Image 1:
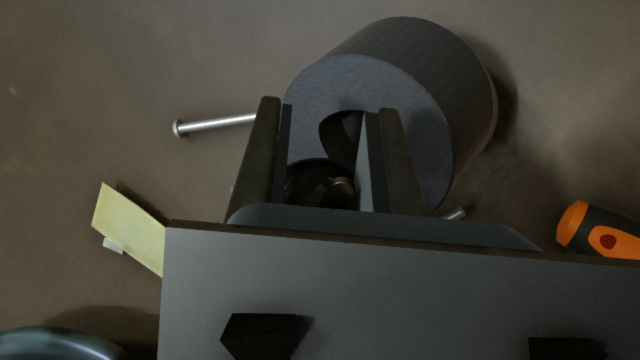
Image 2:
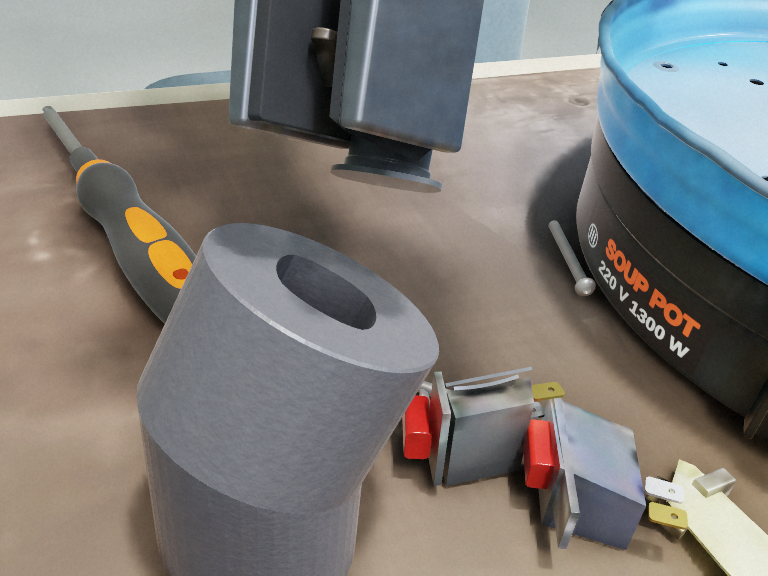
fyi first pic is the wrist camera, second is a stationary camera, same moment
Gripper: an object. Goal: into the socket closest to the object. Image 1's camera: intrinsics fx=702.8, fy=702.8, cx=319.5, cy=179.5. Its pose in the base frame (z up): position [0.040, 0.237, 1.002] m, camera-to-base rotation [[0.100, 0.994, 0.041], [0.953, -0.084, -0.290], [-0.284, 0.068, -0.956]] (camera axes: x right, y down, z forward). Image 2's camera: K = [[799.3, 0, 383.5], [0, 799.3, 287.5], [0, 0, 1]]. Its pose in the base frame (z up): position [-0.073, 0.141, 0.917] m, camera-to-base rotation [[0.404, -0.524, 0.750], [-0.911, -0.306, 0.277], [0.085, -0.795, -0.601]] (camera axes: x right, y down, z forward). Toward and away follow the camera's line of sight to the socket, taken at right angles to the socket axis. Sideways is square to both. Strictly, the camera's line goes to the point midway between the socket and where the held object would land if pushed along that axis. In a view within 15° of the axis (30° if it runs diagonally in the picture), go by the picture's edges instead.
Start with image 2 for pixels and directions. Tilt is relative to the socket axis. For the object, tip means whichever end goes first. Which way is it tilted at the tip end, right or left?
right
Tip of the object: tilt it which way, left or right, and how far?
17° to the left
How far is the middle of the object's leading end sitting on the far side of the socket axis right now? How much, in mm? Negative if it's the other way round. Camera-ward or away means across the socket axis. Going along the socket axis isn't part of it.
0.3
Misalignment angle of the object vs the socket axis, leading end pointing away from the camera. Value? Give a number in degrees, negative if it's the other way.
-18
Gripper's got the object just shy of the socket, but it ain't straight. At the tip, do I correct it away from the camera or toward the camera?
Away
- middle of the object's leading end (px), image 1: (318, 192)
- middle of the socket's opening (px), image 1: (361, 148)
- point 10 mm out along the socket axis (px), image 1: (345, 164)
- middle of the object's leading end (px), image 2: (384, 181)
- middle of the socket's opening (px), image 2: (326, 290)
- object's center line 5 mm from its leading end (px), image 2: (389, 155)
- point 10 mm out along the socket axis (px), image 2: (349, 247)
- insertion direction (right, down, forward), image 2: [-0.46, 0.83, 0.32]
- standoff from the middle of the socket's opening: 24.6 mm
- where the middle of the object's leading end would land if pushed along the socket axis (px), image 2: (327, 289)
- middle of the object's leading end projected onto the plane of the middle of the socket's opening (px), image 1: (361, 149)
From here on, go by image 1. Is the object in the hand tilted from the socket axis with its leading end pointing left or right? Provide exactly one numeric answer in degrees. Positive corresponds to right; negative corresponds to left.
-23
